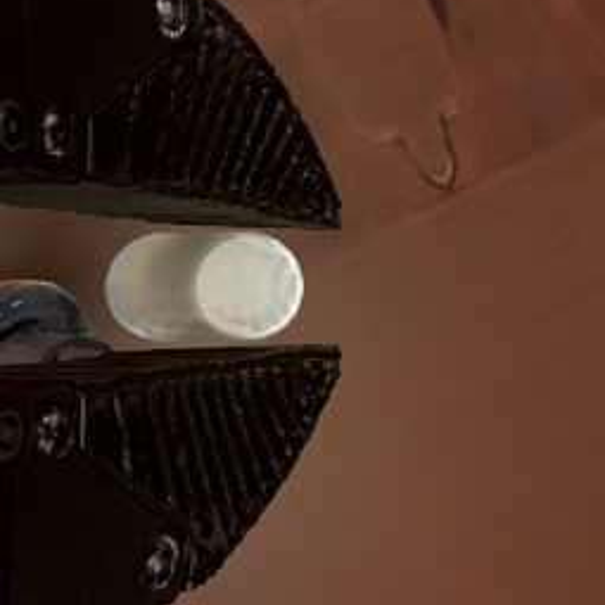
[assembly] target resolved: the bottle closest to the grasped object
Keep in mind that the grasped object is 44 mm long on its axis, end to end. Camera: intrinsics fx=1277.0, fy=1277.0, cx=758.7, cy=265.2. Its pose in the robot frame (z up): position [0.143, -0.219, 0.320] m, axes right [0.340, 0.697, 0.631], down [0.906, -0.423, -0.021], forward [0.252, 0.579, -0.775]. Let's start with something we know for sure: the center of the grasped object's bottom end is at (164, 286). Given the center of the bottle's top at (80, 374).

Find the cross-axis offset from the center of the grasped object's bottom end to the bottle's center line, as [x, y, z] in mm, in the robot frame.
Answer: [9.2, -14.1, 0.0]
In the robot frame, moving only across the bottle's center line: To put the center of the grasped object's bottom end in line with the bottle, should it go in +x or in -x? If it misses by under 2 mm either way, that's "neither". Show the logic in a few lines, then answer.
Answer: Move right ≈ -8.7 mm, along [0.44, 0.90, 0.00]
Move down in the image ≈ 14.5 mm, along [0.90, -0.44, 0.00]
x: -8.7 × 0.44 + 14.5 × 0.9 = 9.2 mm
Answer: +x
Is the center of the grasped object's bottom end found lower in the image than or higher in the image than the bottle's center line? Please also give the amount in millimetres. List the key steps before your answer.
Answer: Leading end at (164, 286), bottle at (80, 374)
Gap along the axis ≈ 16.7 mm
Pushed straight on, it lands at (137, 287)
Its miss has a component of 86.2 px up in the image
Scale that way ≈ 5.93 px/mm
Offset = 86.2 / 5.93 = 14.5 mm
Answer: higher, 14.5 mm
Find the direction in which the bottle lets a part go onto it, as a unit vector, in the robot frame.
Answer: [0.00, 0.00, -1.00]
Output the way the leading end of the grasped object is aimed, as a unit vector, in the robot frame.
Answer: [-0.01, 0.01, -1.00]
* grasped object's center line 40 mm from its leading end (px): (241, 286)
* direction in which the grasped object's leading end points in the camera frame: [-0.63, 0.01, 0.78]
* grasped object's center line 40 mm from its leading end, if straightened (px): (243, 284)
